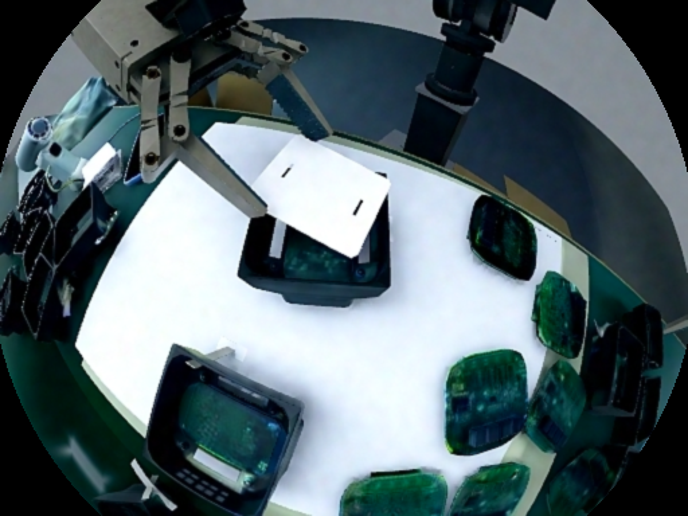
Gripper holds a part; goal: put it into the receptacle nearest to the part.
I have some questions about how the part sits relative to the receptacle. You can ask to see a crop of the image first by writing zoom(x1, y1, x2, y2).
zoom(200, 80, 460, 340)
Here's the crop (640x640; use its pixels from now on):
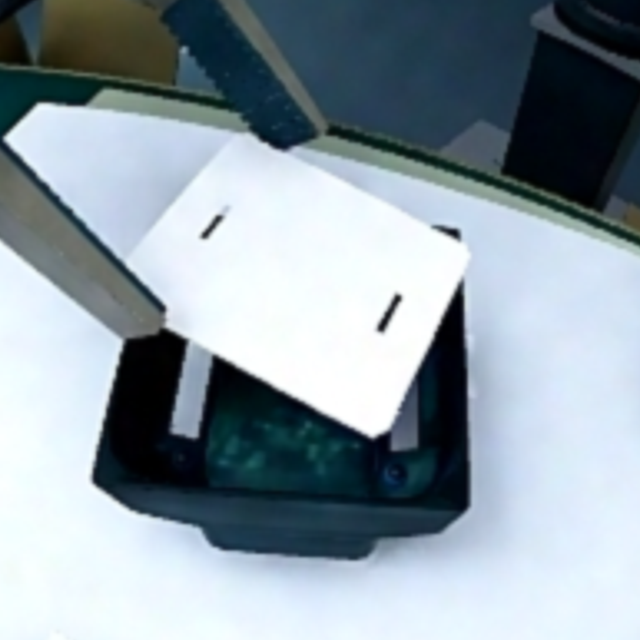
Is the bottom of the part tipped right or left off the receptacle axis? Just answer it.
left
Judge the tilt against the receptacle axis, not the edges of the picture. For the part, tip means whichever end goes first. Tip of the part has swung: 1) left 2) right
1
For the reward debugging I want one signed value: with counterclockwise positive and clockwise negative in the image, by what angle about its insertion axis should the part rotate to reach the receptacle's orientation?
22°
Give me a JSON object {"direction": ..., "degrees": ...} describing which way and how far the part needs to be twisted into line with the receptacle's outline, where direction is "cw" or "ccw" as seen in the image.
{"direction": "ccw", "degrees": 22}
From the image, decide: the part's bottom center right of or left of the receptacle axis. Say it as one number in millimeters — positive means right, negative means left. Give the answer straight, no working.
4
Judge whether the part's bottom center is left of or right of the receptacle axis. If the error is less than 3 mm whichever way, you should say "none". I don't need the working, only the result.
right
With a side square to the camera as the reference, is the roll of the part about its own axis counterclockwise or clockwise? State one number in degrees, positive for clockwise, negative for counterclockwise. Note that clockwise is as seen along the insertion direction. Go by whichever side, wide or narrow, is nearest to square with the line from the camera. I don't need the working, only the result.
15
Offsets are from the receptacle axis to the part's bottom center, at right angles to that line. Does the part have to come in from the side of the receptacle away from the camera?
Yes
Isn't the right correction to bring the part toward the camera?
Yes
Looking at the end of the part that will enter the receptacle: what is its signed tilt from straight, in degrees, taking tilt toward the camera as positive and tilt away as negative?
-7°
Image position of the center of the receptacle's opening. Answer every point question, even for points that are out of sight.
(291, 337)
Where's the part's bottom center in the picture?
(300, 267)
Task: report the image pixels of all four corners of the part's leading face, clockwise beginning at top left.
(257, 142), (452, 242), (357, 431), (123, 305)
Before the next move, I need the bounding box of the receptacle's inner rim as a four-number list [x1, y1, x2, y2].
[97, 220, 462, 502]
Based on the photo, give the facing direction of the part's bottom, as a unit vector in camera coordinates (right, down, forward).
[-0.23, 0.30, 0.93]
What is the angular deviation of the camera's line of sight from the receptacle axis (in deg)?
33 degrees
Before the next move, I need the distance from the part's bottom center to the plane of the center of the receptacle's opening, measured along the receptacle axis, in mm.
10 mm
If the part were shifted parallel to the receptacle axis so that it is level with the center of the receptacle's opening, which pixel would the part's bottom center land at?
(302, 289)
